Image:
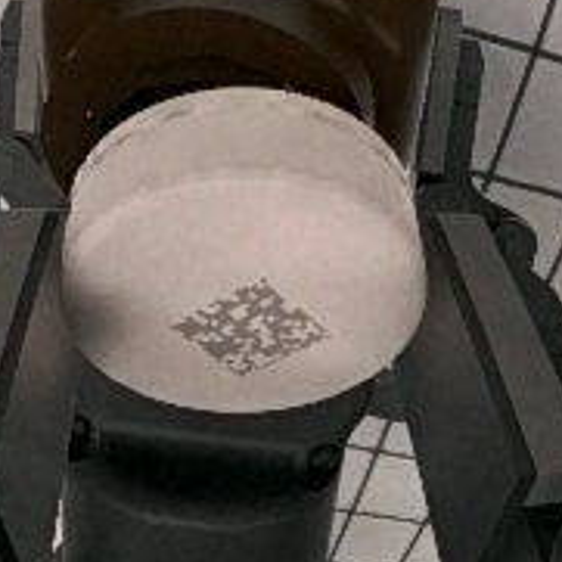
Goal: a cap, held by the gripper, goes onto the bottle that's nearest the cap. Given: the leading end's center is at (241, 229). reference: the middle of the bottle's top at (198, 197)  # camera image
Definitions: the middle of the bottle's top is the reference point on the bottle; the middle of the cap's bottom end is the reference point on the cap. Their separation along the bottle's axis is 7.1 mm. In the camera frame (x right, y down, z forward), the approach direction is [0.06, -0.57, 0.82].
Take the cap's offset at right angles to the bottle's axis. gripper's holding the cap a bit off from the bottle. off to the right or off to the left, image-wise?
to the right
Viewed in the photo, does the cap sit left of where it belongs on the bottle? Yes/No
No
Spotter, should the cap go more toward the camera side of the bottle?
No
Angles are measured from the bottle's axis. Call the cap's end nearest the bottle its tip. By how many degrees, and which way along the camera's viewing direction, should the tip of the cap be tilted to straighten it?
12° away from the camera
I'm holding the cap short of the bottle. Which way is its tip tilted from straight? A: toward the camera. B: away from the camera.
A
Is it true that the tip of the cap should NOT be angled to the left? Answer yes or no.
yes
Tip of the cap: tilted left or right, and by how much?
Left by 9°
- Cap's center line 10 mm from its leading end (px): (242, 297)
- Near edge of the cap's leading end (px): (288, 90)
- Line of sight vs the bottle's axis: 31 degrees
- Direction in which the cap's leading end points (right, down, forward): [-0.05, -0.75, 0.66]
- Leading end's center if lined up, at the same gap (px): (189, 228)
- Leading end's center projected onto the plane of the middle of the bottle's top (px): (247, 198)
